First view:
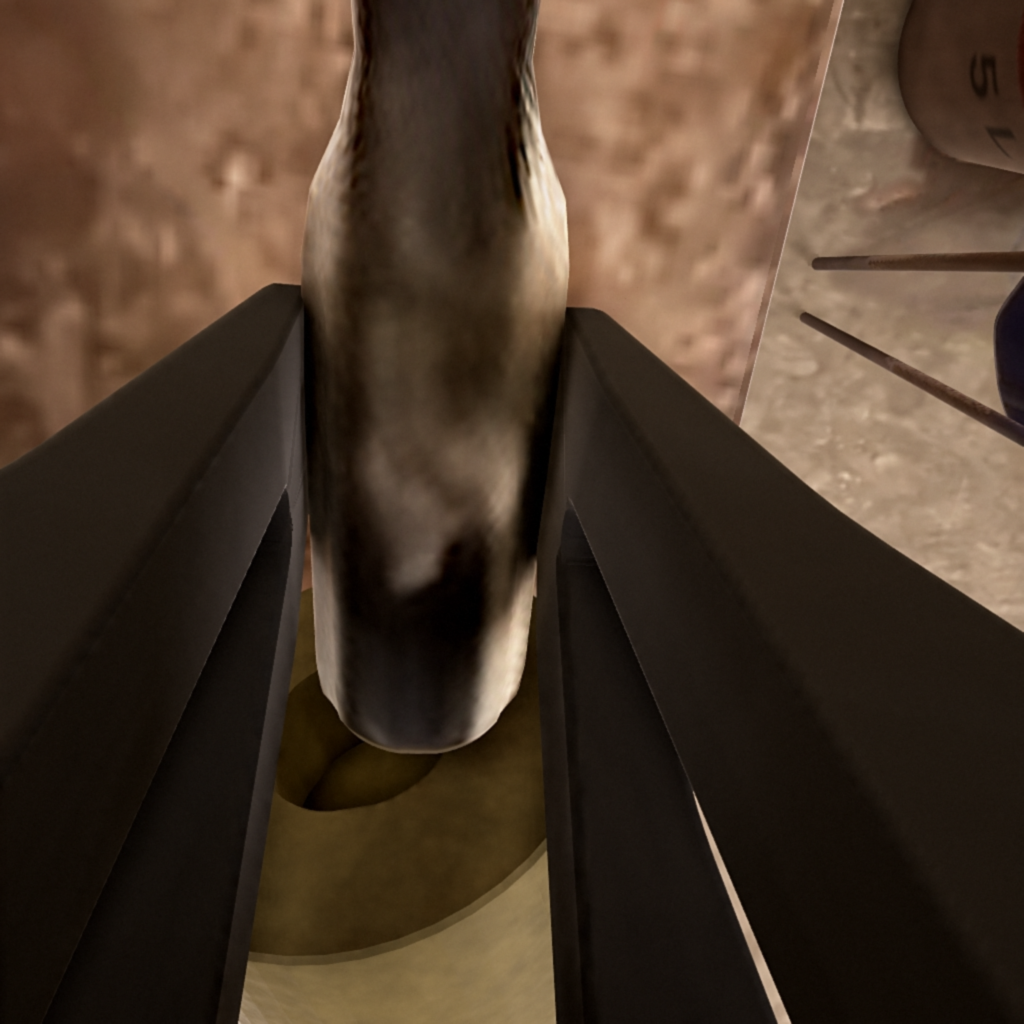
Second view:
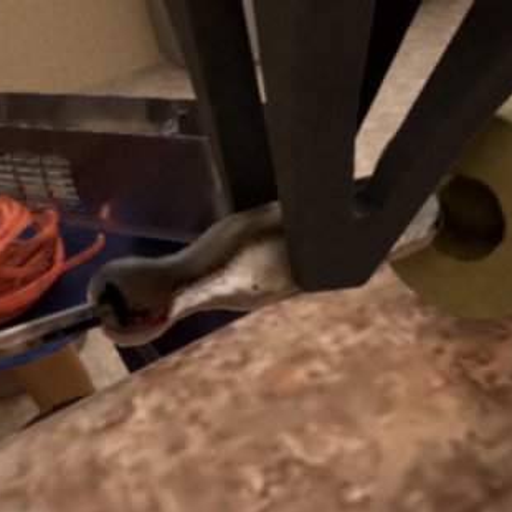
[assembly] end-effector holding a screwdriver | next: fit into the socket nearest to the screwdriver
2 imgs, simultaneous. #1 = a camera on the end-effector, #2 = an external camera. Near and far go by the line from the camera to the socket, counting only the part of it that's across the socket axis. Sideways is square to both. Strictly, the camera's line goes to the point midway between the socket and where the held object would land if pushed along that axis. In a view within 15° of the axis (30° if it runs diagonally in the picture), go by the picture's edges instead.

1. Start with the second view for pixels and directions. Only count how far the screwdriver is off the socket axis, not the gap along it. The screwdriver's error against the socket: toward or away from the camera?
Away
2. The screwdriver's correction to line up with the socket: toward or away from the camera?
Toward
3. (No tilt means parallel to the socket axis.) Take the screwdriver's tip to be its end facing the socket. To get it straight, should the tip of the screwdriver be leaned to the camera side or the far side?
Lean it 12° to the far side.
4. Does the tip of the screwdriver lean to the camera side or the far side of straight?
It leans to the camera side, by 12°.
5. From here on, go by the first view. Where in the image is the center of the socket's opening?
(360, 724)
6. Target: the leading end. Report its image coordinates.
(420, 701)
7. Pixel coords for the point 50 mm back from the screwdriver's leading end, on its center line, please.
(434, 124)
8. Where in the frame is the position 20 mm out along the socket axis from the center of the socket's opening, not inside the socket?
(297, 569)
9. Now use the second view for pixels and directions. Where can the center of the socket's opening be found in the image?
(459, 219)
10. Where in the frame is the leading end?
(420, 204)
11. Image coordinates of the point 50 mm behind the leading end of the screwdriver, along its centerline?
(210, 276)
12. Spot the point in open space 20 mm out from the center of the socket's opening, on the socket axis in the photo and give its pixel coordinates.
(409, 250)
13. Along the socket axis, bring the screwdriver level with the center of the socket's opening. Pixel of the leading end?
(431, 198)
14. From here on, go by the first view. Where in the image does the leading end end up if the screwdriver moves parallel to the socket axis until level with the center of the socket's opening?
(431, 735)
